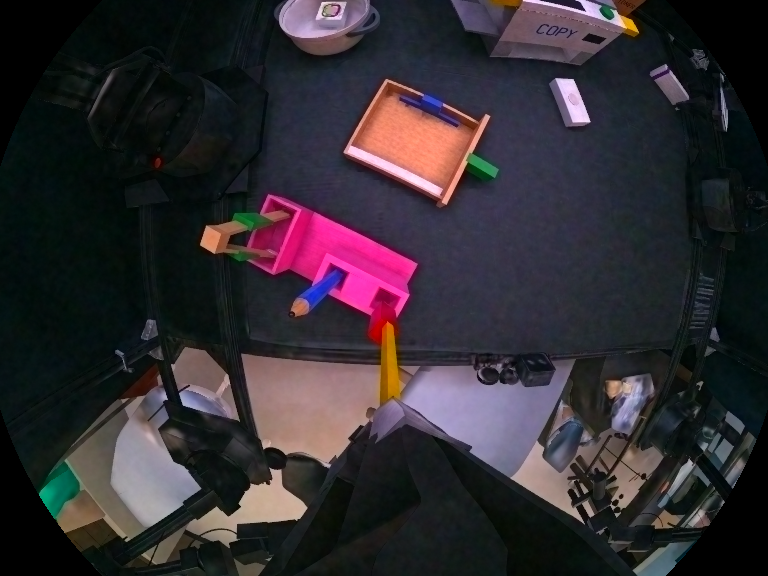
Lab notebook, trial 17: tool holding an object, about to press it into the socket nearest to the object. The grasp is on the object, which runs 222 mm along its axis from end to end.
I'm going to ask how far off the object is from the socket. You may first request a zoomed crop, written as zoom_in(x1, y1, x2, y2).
zoom_in(340, 250, 440, 350)
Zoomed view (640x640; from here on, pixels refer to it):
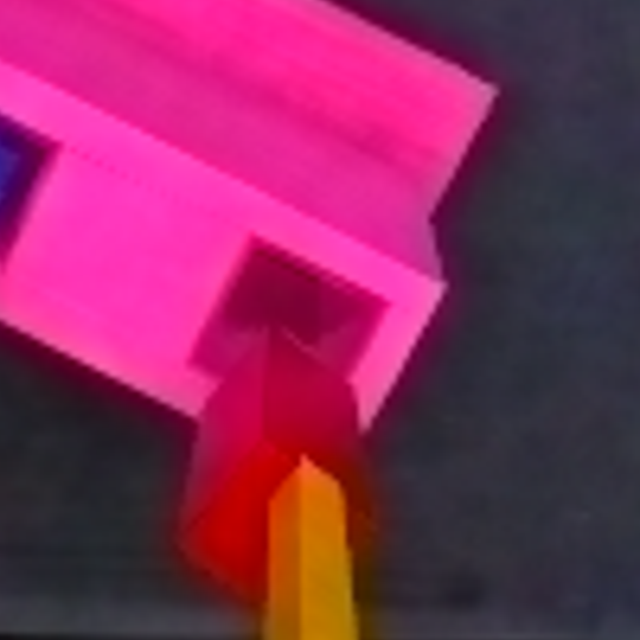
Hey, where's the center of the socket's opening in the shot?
(284, 336)
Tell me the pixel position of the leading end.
(278, 397)
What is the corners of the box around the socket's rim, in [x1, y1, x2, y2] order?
[180, 234, 388, 435]
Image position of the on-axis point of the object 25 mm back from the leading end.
(277, 447)
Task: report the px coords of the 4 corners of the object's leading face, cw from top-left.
(268, 321), (356, 388), (287, 472), (200, 406)
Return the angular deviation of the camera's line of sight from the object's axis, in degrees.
14°
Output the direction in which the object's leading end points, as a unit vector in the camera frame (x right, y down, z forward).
[0.00, -0.15, 0.99]
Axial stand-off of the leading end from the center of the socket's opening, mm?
Unclear from this far: probably 0 to 20 mm. A closer look would help.
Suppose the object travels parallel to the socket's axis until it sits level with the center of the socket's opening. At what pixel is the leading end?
(281, 371)
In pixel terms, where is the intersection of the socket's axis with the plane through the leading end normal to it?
(281, 361)
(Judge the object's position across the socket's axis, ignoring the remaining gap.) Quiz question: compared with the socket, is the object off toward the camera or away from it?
Away from it
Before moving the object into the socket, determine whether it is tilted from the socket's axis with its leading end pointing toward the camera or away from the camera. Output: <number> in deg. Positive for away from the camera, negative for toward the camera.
3
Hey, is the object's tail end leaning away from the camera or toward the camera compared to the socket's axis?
Toward
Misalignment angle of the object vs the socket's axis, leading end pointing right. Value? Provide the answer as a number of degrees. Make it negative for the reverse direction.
-1
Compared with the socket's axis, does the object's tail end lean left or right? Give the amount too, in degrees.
Right, 1°
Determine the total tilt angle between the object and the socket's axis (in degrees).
4°
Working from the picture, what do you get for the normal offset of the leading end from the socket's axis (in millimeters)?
5.2 mm
